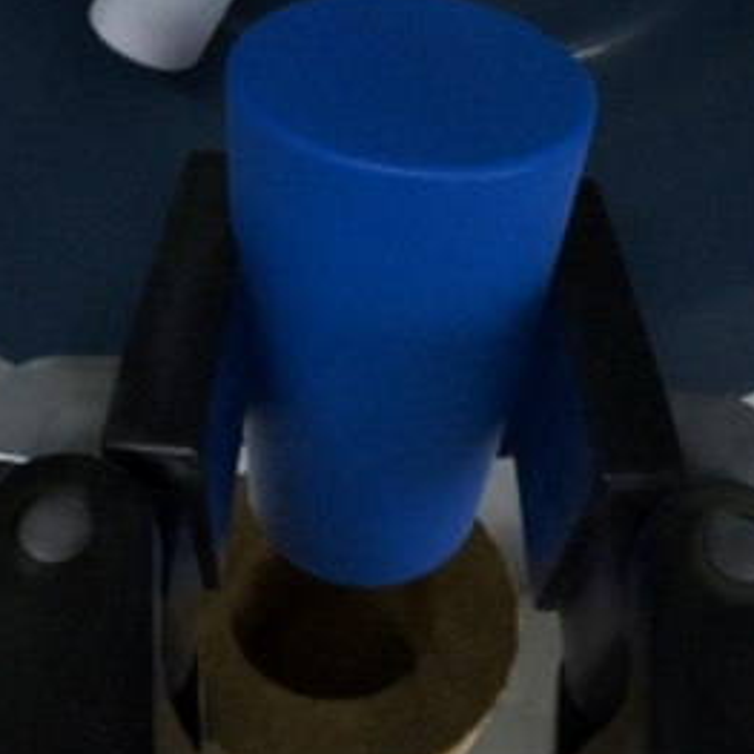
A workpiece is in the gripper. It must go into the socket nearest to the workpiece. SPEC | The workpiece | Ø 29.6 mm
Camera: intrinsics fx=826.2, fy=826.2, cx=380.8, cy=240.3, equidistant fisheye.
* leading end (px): [364, 486]
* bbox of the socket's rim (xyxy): [227, 516, 437, 700]
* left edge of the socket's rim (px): [228, 590]
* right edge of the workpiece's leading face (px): [477, 496]
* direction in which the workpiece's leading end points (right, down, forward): [-0.08, 0.76, 0.65]
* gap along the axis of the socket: 24.8 mm
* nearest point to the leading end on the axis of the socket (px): [339, 518]
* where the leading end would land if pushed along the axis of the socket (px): [353, 575]
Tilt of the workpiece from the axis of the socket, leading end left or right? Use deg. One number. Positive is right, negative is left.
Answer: 0
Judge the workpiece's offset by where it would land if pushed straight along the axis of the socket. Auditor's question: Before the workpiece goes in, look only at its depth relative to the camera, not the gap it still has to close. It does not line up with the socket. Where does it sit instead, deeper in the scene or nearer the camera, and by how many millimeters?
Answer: Deeper in the scene, 5.3 mm
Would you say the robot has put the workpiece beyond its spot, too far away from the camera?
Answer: Yes
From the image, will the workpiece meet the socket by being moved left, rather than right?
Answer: Yes
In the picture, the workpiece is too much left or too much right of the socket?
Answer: Too much right
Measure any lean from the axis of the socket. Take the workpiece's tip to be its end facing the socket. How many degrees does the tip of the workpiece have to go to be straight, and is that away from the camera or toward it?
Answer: 2°, toward the camera
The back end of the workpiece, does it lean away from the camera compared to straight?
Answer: No
